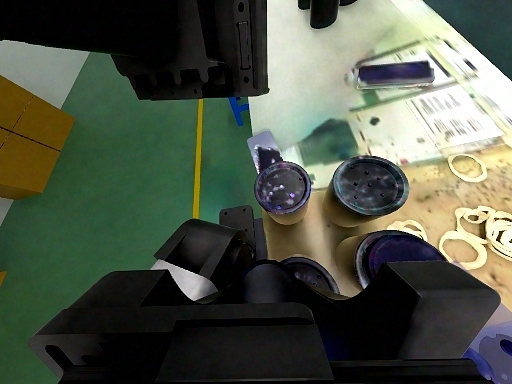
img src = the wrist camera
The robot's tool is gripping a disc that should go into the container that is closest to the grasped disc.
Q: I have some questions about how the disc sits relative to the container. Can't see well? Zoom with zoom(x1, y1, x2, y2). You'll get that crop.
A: zoom(230, 194, 420, 384)
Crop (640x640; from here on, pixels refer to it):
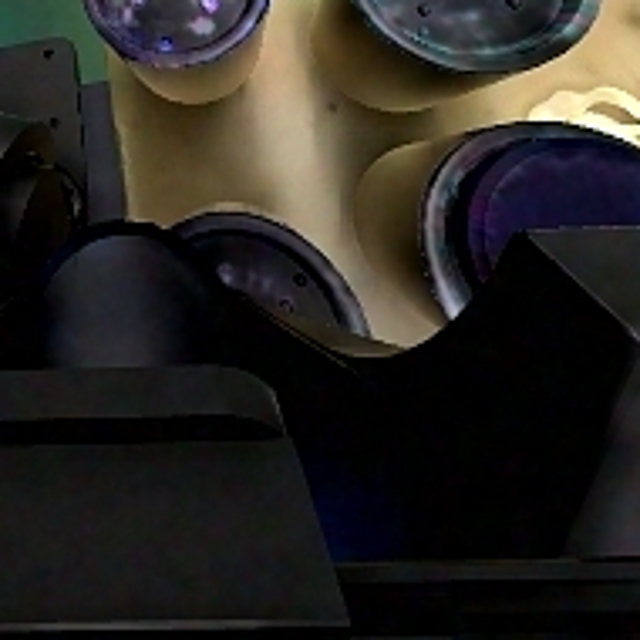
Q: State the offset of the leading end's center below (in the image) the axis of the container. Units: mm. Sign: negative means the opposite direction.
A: -5.0
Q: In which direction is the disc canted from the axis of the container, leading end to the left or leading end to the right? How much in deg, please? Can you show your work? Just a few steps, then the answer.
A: Leading end at (127, 328)
10 mm back along its center line: (129, 337)
If it were straight, that would be at (120, 337)
The difference has a component of 8.1 px to the right
At about 3.63 px/mm, that's 8.1 / 3.63 = 2.2 mm
Its back end leans asin(2.2 / 10) = 13° that way, so its leading end points to the left
Answer: 13° left
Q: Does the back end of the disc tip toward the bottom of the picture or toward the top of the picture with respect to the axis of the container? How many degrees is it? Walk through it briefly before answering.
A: Leading end at (127, 328)
10 mm back along its center line: (129, 337)
If it were straight, that would be at (120, 337)
The difference has a component of 1.1 px toward the top of the picture
At about 4.31 px/mm, that's 1.1 / 4.31 = 0.3 mm
Its back end leans asin(0.3 / 10) = 2° that way, so its leading end points toward the bottom of the picture
Answer: 2° up
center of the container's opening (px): (239, 347)
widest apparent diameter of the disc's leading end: 238 px
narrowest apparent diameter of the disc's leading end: 202 px
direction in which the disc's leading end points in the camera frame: [0.04, 0.37, 0.93]
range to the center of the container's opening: 18.5 cm
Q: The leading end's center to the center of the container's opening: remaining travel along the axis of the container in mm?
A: Can't tell exactly when looking along the axis: roughly 0 to 19 mm. A side view would help.
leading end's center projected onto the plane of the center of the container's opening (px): (133, 320)
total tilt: 13°
